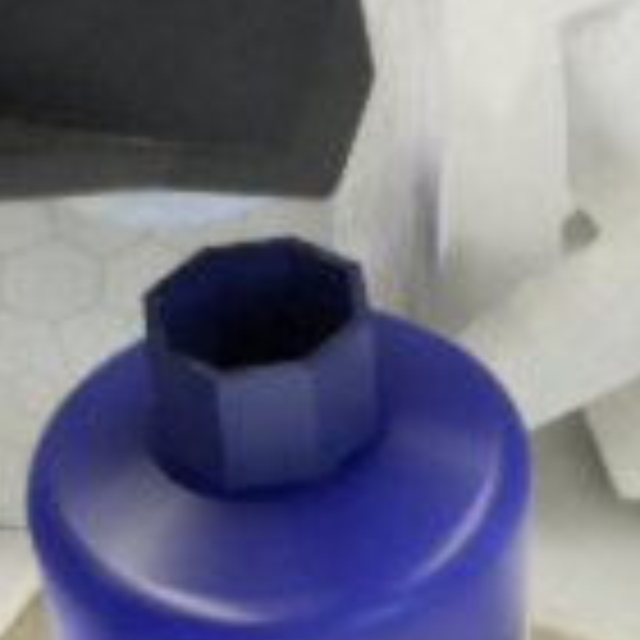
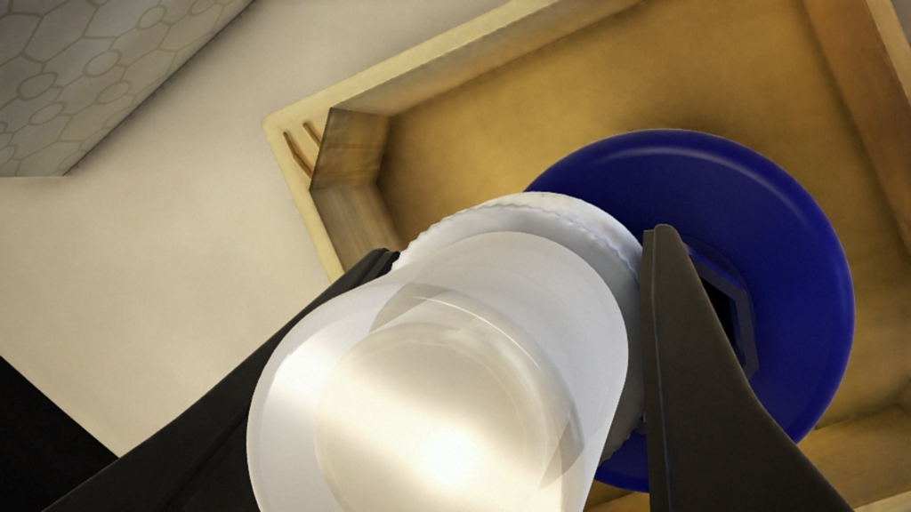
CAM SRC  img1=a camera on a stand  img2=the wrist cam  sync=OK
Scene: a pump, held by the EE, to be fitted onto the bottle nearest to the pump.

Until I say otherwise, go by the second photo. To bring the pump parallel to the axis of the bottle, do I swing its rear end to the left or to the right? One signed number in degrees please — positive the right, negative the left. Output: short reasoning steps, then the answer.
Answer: Leading end at (536, 318)
50 mm back along its center line: (406, 461)
If it were straight, that would be at (448, 454)
The difference has a component of 42.6 px to the left
At about 16.26 px/mm, that's 42.6 / 16.26 = 2.6 mm
Its rear end leans asin(2.6 / 50) = 3° that way, so its leading end points to the right
Answer: +3

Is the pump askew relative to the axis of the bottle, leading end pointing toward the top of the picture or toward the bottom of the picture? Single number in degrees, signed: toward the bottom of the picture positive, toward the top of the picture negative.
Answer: -1

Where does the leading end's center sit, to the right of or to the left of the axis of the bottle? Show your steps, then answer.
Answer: Leading end at (536, 318), bottle at (662, 344)
Gap along the axis ≈ 9.3 mm
Pushed straight on, it lands at (544, 305)
Its miss has a component of 118.1 px to the left
Scale that way ≈ 8.61 px/mm
Offset = 118.1 / 8.61 = 13.7 mm
Answer: Left

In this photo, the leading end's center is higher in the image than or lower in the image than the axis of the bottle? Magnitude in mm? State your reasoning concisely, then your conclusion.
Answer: Leading end at (536, 318), bottle at (662, 344)
Gap along the axis ≈ 9.3 mm
Pushed straight on, it lands at (544, 305)
Its miss has a component of 34.9 px toward the top of the picture
Scale that way ≈ 8.41 px/mm
Offset = 34.9 / 8.41 = 4.1 mm
Answer: Higher, 4.1 mm
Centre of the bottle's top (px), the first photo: (253, 305)
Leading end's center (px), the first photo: (190, 146)
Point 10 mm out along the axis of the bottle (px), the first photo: (245, 215)
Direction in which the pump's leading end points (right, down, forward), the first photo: [0.23, 0.71, 0.66]
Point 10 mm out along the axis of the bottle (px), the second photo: (664, 362)
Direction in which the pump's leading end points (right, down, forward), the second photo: [0.24, -0.11, 0.97]
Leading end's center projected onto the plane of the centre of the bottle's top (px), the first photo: (199, 227)

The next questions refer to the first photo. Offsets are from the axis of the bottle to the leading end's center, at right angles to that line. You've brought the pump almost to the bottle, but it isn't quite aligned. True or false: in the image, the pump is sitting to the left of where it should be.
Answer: True

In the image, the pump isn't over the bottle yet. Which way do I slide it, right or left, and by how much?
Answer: Right, 4.3 mm

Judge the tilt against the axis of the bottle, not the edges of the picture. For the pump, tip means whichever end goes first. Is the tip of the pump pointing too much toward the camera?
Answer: Yes

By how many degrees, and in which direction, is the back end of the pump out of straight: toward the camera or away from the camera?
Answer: 2°, away from the camera
